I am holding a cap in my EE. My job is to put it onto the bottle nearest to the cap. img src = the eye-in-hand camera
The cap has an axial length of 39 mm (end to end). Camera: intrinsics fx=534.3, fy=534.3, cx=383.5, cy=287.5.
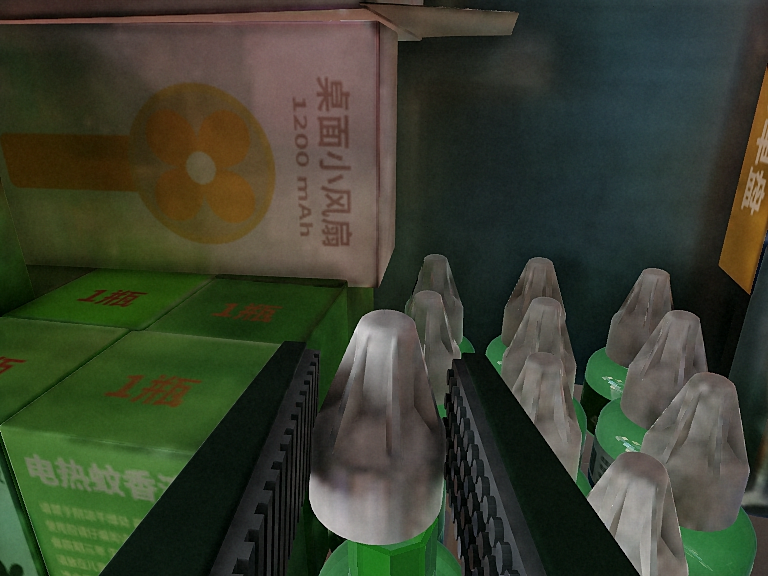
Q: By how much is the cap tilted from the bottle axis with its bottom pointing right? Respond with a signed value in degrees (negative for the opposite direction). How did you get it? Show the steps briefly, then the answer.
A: Bottom at (375, 492)
30 mm back along its center line: (384, 363)
If it were straight, that would be at (373, 364)
The difference has a component of 10.9 px right
At about 5.45 px/mm, that's 10.9 / 5.45 = 2.0 mm
Its top leans asin(2.0 / 30) = 4° that way, so its bottom points left
Answer: -4
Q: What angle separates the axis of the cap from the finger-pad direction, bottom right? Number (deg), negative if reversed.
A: 0
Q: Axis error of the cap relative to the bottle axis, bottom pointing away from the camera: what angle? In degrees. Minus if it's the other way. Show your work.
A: If it were straight, the cap would be seen about 47° from end-on
It's seen about 47° from end-on
Its top leans 47 - 47 = 0°
Answer: 0
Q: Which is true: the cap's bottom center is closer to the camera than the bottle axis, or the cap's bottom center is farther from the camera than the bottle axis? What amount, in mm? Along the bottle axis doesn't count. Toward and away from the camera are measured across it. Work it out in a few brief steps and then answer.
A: Bottom at (375, 492), bottle at (392, 517)
Gap along the axis ≈ 18.2 mm
Pushed straight on, it lands at (376, 556)
Its miss has a component of 39.0 px closer to the camera
Scale that way ≈ 3.58 px/mm
Offset = 39.0 / 3.58 = 10.9 mm
Answer: closer, 10.9 mm
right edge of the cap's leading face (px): (441, 495)
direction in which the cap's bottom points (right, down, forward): [-0.06, 0.93, 0.37]
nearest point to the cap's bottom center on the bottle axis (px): (392, 456)
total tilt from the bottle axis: 4 deg
